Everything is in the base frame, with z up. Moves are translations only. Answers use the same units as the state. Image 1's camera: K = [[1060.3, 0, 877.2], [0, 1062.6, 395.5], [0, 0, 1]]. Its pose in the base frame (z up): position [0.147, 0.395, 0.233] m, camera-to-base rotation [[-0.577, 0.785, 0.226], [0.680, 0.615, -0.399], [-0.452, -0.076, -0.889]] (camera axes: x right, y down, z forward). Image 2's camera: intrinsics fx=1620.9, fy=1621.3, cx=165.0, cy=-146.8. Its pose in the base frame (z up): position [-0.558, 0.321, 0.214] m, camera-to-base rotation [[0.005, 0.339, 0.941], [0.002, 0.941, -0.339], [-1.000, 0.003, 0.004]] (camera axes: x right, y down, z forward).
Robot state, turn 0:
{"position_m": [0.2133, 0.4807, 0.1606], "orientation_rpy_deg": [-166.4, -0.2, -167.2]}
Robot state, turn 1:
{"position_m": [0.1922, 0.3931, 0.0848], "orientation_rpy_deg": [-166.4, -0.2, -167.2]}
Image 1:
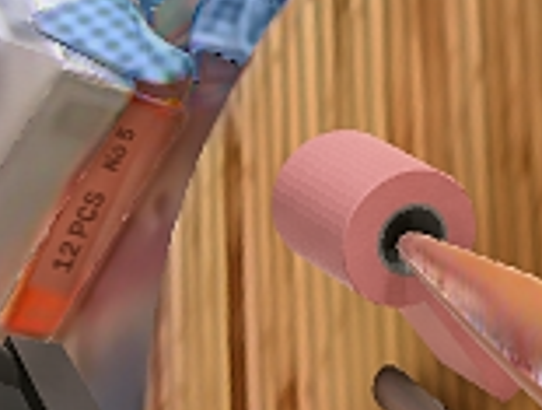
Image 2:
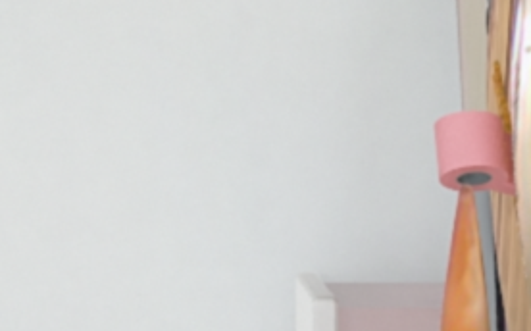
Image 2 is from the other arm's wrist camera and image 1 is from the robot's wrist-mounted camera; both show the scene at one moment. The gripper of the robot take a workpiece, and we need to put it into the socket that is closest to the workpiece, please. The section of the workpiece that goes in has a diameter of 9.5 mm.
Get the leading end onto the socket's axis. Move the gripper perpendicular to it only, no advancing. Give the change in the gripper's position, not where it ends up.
[-0.0004, -0.0001, -0.0039]
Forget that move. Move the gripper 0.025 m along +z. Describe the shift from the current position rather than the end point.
[0.0000, 0.0000, 0.0250]
